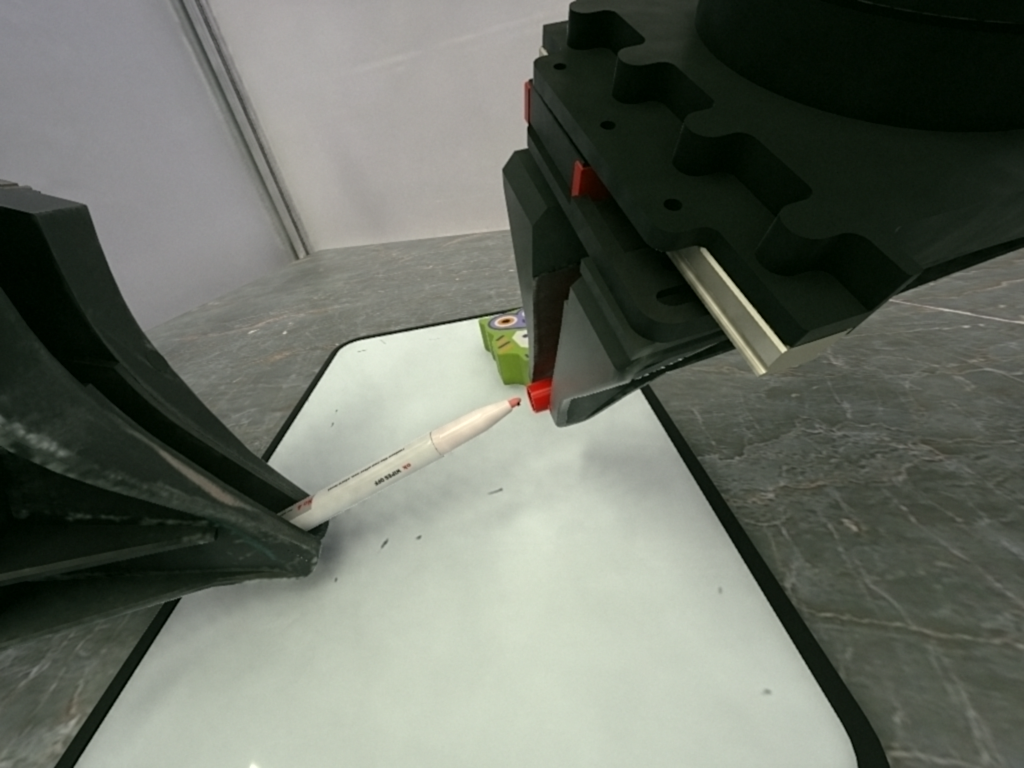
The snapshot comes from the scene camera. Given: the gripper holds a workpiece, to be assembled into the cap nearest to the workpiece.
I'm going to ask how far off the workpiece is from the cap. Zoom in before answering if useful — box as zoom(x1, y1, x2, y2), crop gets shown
zoom(430, 330, 560, 460)
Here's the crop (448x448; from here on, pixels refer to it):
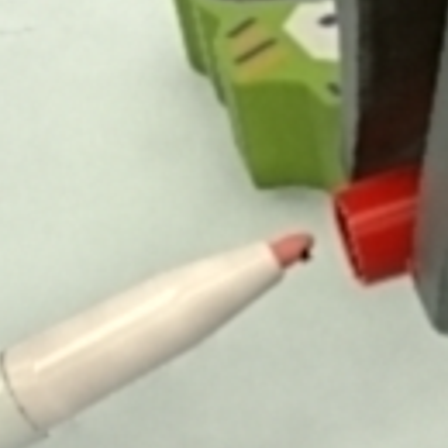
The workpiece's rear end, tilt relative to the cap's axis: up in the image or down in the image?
Down
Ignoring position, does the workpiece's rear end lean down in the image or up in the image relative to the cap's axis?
Down
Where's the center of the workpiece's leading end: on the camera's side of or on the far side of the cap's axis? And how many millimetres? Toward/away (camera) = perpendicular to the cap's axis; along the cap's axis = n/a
Can't tell exactly from this view: probably between 7.0 mm to the camera's side and 4.0 mm to the far side. I'd look again from closer, or from another side.
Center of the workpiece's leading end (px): [314, 238]
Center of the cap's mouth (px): [347, 240]
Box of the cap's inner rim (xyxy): [333, 199, 361, 281]
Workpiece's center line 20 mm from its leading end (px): [137, 333]
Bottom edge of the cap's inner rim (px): [359, 281]
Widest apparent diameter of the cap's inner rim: 85 px
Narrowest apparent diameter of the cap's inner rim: 12 px
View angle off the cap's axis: 82 deg
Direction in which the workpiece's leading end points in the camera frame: [0.88, -0.48, -0.03]
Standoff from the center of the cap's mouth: 3.8 mm
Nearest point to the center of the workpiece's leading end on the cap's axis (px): [312, 250]
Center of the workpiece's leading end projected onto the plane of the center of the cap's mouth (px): [350, 227]
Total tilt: 14 deg
